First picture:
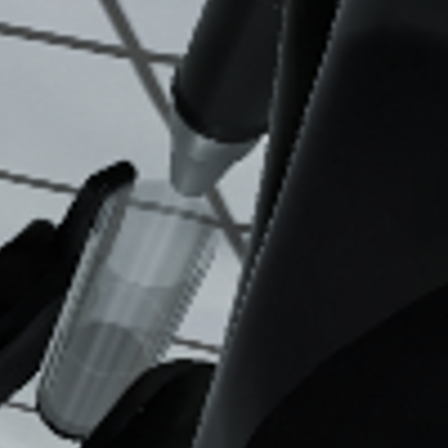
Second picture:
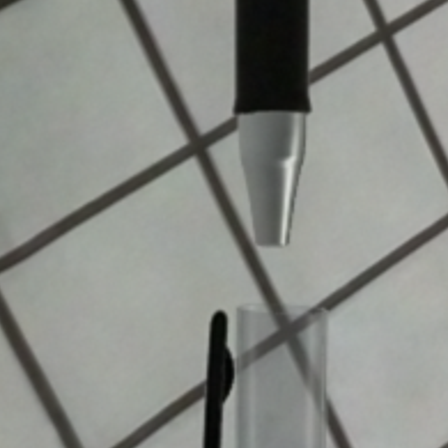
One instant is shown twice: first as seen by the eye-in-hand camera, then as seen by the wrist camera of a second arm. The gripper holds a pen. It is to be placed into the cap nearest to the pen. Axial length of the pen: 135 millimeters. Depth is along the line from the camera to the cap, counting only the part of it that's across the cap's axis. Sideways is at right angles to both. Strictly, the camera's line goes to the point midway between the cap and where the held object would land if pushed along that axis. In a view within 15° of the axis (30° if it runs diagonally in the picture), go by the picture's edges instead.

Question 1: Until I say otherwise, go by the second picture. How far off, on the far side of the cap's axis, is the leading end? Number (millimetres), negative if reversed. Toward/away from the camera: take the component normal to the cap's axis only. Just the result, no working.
2
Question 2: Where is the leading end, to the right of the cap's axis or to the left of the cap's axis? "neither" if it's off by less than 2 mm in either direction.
neither
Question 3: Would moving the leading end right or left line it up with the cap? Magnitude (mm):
1 mm right
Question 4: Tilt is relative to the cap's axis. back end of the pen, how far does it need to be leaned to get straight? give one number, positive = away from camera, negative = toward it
-1.8°
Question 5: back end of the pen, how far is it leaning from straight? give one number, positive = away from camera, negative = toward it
+1.8°
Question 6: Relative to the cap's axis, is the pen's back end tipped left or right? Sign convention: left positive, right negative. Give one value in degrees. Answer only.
0.6
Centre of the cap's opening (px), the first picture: [155, 234]
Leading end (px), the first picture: [191, 178]
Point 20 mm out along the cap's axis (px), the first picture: [196, 133]
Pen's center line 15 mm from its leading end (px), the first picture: [229, 94]
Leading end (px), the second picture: [271, 246]
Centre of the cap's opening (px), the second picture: [281, 308]
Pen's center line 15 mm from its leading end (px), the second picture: [271, 117]
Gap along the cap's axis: 7 mm
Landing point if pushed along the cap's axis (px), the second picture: [271, 305]
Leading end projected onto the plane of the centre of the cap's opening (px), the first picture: [177, 211]
